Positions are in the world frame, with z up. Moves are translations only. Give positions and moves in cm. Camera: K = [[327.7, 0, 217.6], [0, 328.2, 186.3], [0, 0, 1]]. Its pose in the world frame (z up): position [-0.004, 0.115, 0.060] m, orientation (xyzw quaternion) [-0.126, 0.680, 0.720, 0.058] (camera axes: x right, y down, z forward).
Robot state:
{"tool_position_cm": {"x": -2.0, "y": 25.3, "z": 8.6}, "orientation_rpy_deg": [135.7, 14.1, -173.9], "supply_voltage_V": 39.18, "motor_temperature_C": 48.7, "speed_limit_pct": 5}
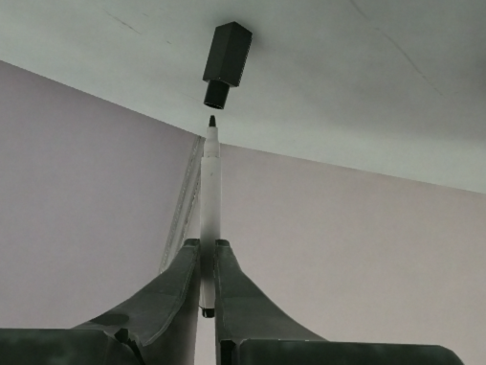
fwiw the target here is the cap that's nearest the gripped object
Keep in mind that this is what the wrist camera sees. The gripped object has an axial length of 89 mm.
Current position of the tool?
{"x": -2.0, "y": 25.3, "z": 8.6}
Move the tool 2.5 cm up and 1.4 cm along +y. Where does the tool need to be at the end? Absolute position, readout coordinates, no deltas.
{"x": -2.0, "y": 26.7, "z": 11.1}
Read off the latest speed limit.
5%
